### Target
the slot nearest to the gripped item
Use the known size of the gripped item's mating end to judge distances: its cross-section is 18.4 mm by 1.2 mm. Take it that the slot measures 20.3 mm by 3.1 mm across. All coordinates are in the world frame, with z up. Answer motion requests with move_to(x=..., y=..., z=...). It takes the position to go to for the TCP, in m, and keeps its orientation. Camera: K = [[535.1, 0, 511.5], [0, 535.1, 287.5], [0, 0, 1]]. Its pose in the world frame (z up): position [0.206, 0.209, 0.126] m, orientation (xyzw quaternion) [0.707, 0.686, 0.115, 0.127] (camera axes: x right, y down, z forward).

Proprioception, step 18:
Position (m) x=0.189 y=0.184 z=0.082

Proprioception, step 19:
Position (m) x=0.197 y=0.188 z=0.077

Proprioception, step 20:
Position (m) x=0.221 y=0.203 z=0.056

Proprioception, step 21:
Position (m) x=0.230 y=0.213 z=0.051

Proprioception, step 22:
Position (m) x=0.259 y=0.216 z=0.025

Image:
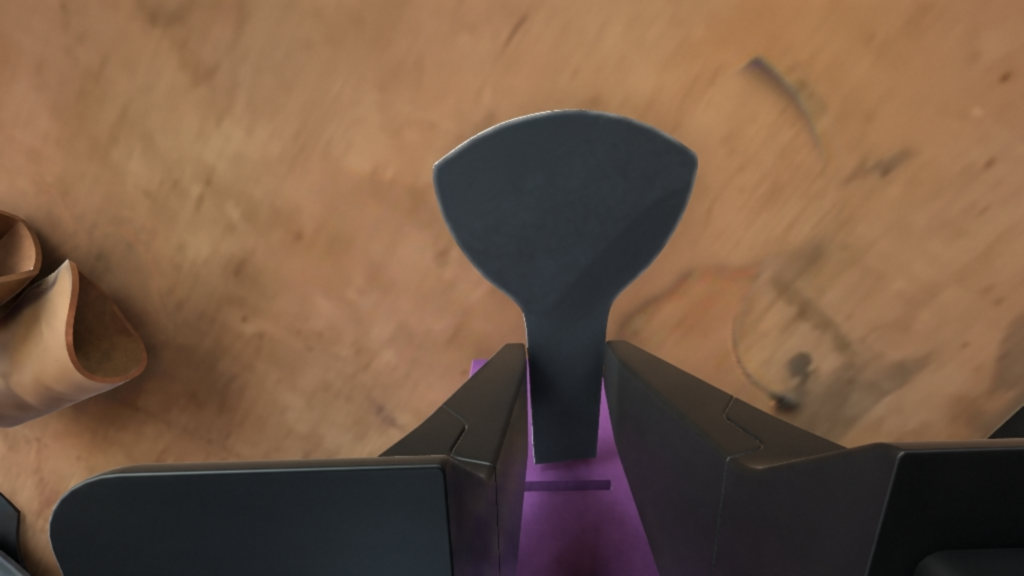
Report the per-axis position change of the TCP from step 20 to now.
x=0.038 y=0.013 z=-0.031

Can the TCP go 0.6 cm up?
move_to(x=0.259, y=0.216, z=0.031)
